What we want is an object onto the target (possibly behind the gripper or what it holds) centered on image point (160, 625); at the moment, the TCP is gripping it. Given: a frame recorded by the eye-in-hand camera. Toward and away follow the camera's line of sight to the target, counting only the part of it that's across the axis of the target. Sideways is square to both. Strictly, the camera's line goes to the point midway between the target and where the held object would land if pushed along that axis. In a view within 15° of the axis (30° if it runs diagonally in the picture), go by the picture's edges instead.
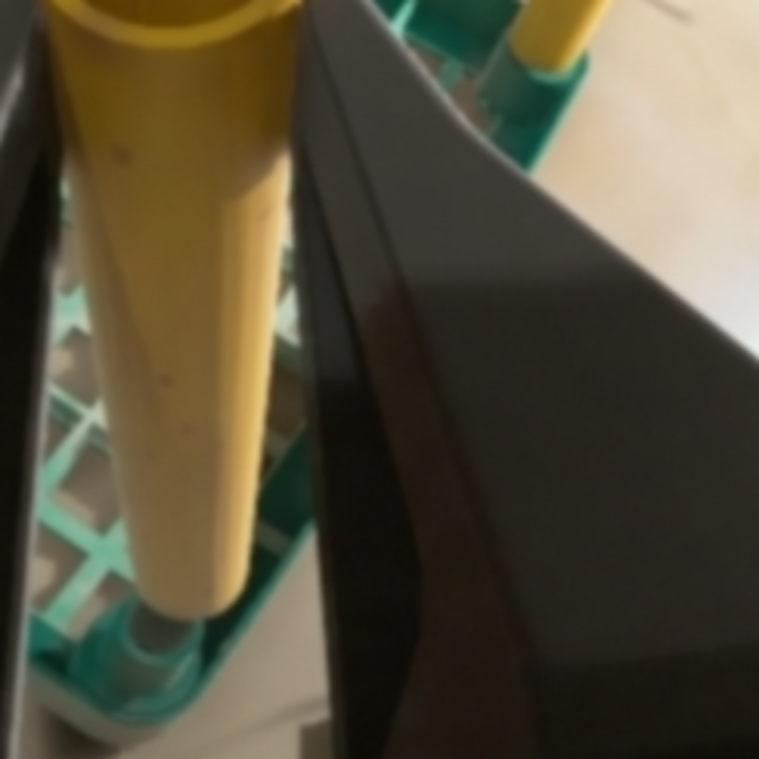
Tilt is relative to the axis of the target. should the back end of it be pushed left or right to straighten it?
right
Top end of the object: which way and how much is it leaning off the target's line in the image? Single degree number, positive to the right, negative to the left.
-7°
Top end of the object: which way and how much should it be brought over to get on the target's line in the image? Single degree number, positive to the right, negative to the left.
7°
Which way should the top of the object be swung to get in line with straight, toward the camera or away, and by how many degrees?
Away from the camera, 10°
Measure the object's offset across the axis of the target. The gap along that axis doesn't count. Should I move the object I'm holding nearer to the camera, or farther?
I should move it nearer.
